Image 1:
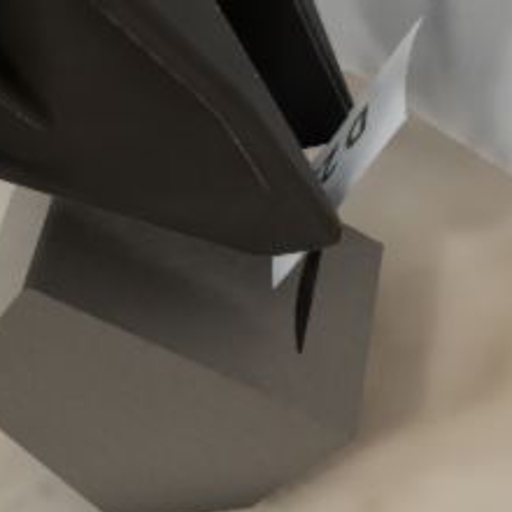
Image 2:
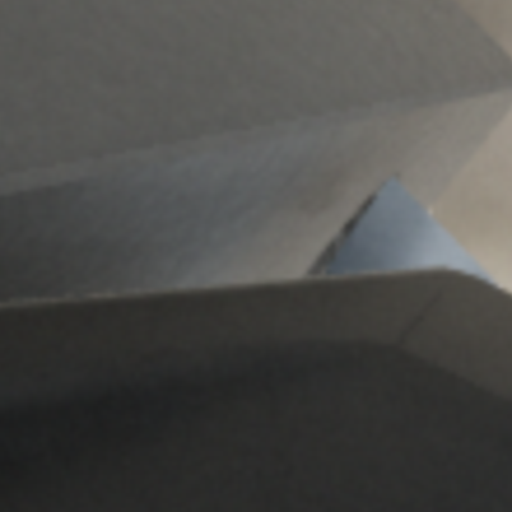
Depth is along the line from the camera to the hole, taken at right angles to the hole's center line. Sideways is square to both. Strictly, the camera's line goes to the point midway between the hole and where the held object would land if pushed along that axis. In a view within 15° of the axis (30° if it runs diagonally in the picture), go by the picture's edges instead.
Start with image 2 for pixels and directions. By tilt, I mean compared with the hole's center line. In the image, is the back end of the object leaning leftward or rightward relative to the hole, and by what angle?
Leftward, 3°
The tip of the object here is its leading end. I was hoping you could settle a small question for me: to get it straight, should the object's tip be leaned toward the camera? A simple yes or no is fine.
Yes
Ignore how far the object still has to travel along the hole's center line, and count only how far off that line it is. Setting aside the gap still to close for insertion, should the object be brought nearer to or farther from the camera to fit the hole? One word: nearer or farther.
farther
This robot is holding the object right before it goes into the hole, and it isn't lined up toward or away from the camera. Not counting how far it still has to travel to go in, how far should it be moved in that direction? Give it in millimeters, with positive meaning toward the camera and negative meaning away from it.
-8.3 mm
